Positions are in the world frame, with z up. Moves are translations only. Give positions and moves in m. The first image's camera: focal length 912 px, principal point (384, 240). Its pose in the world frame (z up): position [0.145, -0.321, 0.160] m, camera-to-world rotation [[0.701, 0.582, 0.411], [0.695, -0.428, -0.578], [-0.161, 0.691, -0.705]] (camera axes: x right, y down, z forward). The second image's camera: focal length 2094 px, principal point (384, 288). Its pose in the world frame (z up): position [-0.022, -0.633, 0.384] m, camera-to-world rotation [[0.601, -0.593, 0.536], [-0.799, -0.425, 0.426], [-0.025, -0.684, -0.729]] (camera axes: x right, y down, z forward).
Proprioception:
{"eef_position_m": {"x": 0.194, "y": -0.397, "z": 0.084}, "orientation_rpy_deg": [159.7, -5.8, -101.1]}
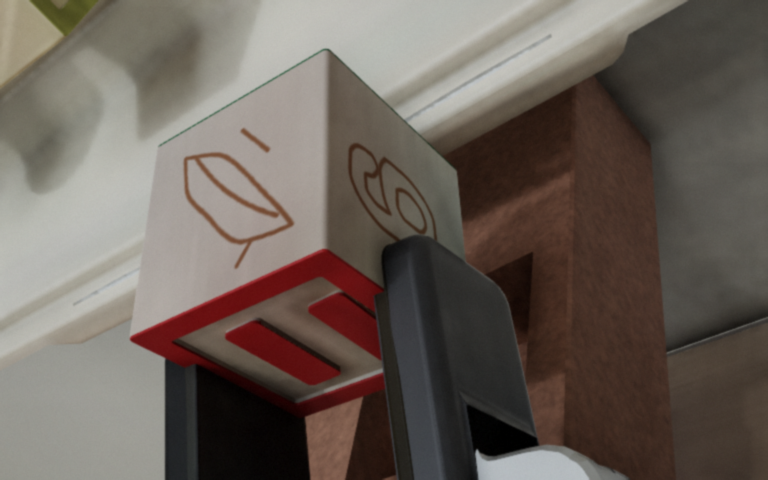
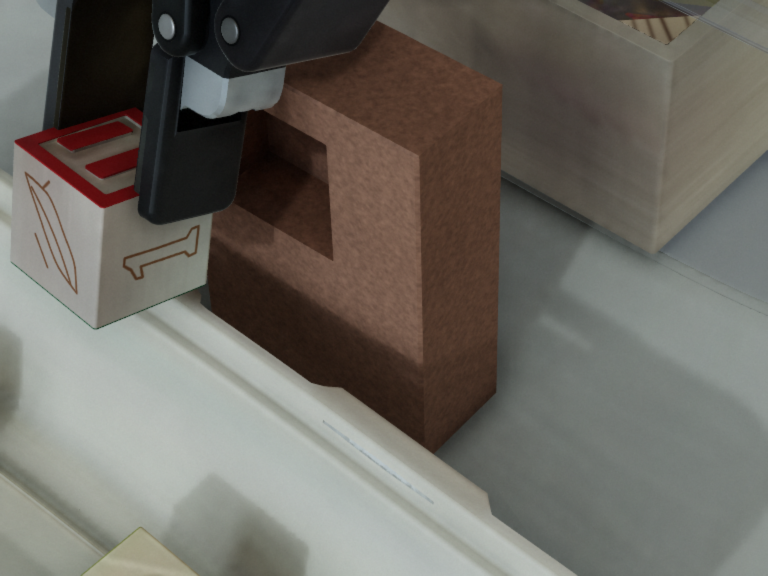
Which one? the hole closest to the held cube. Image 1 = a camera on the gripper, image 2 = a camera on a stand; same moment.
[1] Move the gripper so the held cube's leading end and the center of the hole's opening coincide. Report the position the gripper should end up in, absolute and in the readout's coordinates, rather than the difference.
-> {"x": 0.216, "y": -0.406, "z": 0.079}
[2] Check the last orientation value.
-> [159.7, -5.8, -101.1]
